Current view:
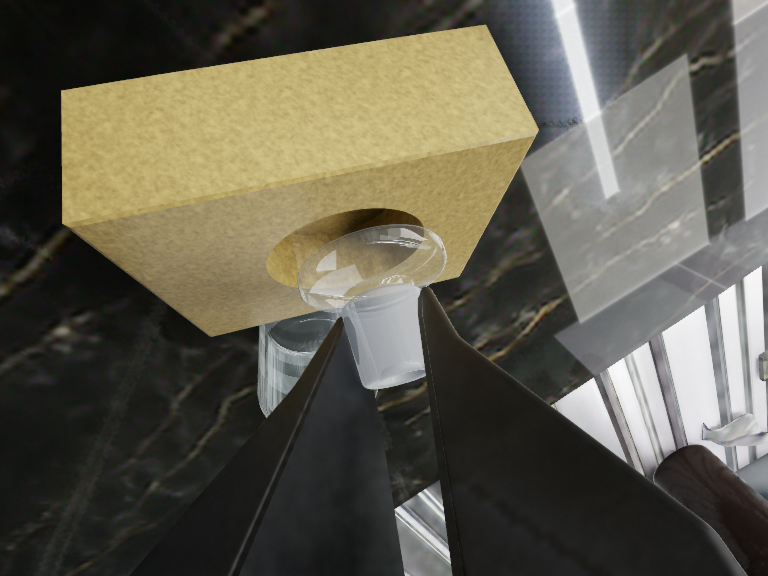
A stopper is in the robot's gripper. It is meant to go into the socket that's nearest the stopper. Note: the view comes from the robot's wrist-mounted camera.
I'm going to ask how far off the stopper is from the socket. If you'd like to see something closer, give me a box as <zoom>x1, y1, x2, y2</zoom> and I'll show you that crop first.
<zoom>190, 150, 490, 450</zoom>
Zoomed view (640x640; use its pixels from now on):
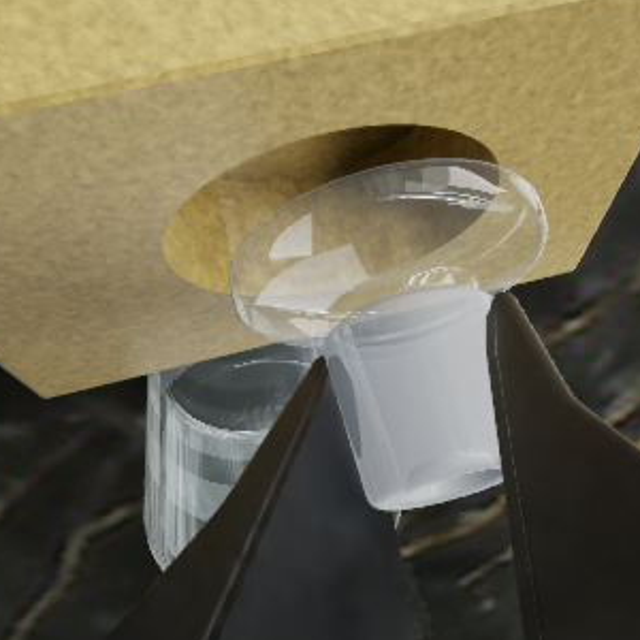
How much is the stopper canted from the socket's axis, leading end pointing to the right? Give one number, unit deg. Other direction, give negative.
0
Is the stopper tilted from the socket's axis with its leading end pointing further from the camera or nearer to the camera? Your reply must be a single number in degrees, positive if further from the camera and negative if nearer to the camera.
1
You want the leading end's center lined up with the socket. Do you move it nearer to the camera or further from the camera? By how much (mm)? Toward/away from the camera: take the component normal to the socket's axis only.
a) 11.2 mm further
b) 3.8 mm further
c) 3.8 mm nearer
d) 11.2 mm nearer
c
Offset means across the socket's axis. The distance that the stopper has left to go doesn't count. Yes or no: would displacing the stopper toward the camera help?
Yes
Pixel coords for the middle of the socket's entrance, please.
x=337, y=222
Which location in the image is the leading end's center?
x=384, y=240
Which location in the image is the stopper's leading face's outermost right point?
x=534, y=199
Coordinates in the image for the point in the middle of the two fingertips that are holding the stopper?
x=438, y=365
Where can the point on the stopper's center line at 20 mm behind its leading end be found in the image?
x=428, y=395
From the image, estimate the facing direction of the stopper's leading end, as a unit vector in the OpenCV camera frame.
[-0.26, -0.89, 0.36]
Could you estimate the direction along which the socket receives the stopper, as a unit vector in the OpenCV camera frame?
[-0.27, -0.90, 0.34]
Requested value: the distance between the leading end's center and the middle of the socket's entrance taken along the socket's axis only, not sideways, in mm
2.1
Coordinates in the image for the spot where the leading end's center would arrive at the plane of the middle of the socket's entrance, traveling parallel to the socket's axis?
x=379, y=225
